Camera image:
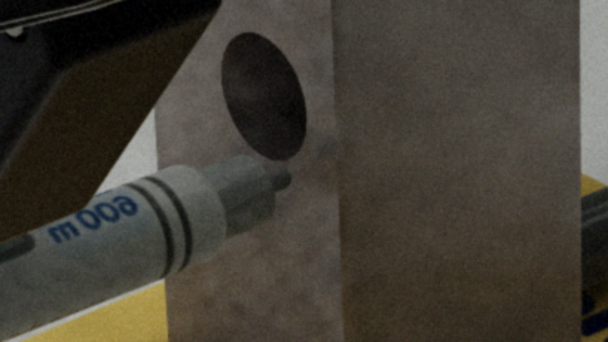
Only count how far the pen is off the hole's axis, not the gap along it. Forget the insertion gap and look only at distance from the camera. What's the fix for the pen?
Move it away from the camera.

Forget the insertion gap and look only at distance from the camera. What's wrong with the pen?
Too close to the camera.

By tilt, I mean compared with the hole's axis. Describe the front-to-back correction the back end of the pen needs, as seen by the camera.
Leaning away from the camera

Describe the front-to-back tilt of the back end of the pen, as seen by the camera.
Leaning toward the camera

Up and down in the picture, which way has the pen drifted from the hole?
Down

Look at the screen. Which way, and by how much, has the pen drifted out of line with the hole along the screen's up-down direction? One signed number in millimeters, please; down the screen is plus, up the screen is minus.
+13.0 mm

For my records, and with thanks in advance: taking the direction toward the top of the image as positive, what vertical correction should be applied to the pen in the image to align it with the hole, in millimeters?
+13.0 mm
